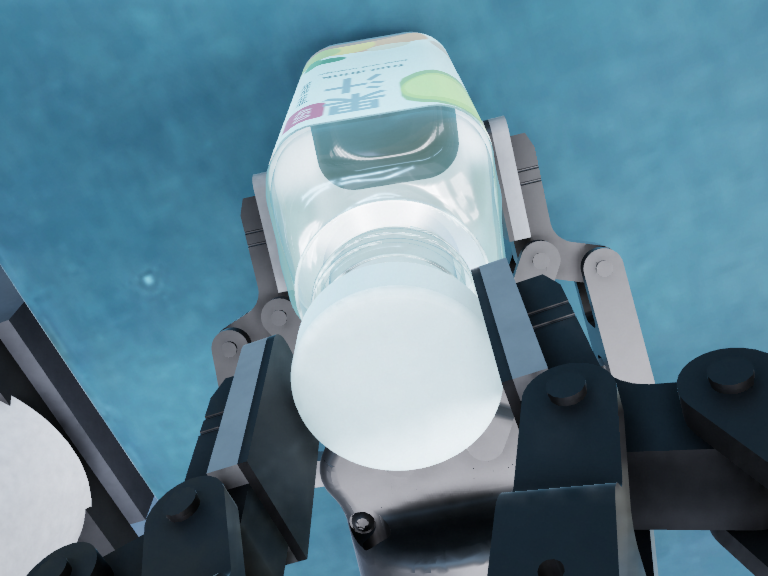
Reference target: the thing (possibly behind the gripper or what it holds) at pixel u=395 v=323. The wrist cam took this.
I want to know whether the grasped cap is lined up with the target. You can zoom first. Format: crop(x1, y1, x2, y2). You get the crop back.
crop(250, 180, 550, 480)
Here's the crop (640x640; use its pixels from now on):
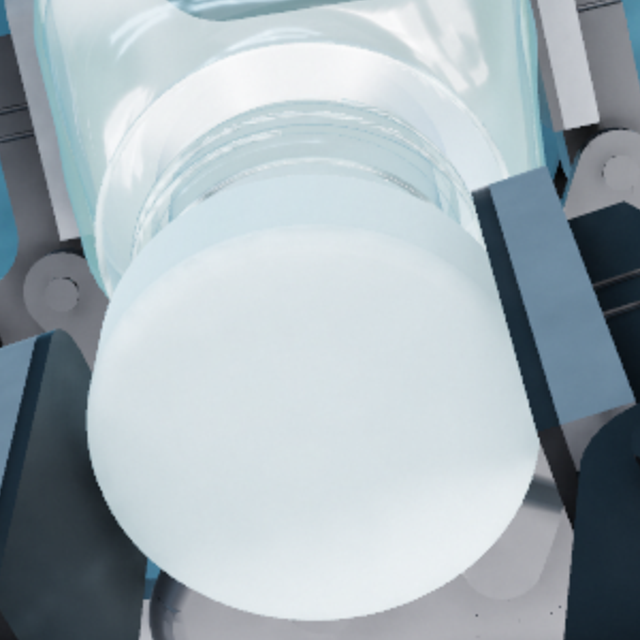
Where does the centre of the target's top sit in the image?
(310, 307)
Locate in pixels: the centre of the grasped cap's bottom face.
(313, 373)
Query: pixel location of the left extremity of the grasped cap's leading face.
(99, 381)
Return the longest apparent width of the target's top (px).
332 px
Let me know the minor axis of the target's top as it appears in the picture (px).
283 px
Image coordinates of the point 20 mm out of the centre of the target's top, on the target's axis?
(317, 425)
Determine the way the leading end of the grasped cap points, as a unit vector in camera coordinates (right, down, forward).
[0.01, -0.41, 0.91]
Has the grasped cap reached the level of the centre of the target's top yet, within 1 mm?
No
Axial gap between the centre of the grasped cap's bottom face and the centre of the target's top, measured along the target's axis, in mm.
11.4 mm
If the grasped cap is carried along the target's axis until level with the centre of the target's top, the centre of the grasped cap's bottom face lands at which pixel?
(309, 309)
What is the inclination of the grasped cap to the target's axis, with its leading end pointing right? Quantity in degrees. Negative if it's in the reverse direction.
1
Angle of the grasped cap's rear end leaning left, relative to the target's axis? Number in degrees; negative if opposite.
1
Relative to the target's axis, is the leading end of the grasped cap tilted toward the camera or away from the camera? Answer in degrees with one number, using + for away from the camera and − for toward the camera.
4
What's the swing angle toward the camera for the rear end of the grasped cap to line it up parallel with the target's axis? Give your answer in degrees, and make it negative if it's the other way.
-4
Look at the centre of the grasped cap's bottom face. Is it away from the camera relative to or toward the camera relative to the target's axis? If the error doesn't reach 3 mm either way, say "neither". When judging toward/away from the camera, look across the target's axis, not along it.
neither
